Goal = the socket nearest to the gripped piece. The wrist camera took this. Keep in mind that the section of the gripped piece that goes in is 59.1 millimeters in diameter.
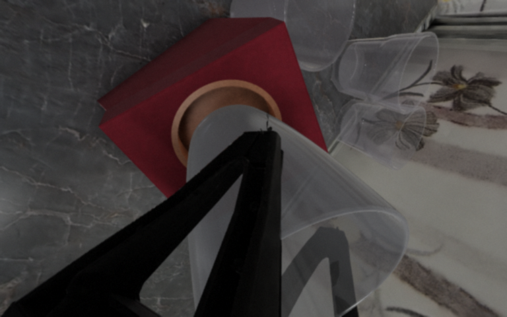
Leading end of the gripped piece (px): [232, 143]
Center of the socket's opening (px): [229, 135]
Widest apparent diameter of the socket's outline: 101 px
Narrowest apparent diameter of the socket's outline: 88 px
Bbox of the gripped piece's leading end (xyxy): [190, 103, 271, 176]
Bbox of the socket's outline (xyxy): [177, 86, 276, 176]
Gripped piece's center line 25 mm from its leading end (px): [245, 166]
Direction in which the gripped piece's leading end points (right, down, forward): [-0.34, -0.56, 0.76]
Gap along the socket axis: 9 mm
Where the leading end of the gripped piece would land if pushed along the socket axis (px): [230, 136]
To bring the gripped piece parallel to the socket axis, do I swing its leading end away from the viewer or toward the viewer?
Away
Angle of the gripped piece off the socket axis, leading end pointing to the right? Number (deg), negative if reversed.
-4
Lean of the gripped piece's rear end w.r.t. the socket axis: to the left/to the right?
Right
